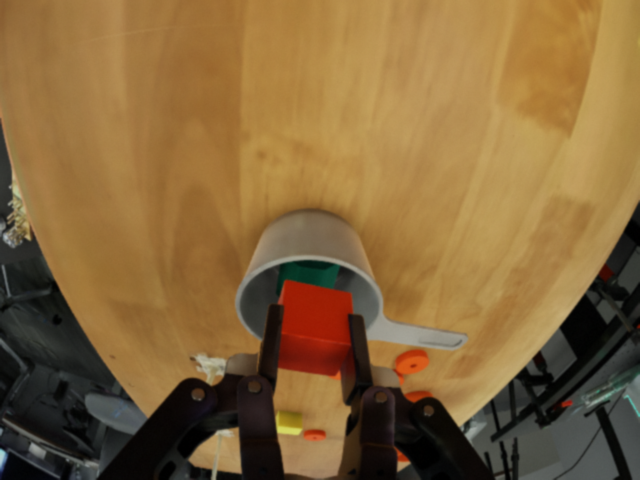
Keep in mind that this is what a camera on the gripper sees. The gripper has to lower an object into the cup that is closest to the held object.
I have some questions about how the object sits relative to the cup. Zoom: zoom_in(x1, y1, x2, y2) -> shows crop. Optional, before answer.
zoom_in(200, 90, 480, 370)
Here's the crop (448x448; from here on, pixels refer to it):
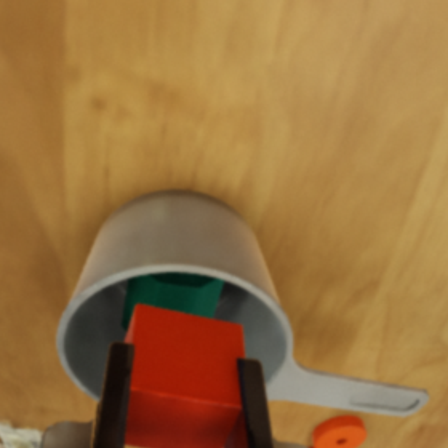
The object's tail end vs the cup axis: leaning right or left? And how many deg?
Left, 0.5 deg
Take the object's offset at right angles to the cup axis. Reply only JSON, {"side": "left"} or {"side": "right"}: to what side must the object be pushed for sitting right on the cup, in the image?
{"side": "left"}
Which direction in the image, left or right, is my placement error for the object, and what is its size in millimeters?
Right, 1 mm
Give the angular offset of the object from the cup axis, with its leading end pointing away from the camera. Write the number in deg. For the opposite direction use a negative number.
0.6
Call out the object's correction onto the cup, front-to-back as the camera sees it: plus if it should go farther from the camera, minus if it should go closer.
+20 mm
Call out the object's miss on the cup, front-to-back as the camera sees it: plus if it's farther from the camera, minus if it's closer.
-20 mm
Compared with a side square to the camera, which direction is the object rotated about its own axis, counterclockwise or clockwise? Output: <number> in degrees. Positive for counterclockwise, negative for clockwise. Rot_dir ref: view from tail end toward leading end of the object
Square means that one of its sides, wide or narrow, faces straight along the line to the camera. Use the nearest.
-14.4
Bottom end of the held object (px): [178, 343]
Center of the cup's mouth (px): [174, 358]
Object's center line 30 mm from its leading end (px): [177, 420]
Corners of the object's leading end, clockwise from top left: [135, 301], [243, 323], [215, 378], [118, 360]
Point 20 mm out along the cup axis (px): [173, 402]
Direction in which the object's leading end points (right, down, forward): [-0.01, -0.57, 0.82]
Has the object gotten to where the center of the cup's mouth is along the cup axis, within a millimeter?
No
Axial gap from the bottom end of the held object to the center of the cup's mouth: 11 mm
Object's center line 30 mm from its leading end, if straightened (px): [177, 421]
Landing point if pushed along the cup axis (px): [178, 319]
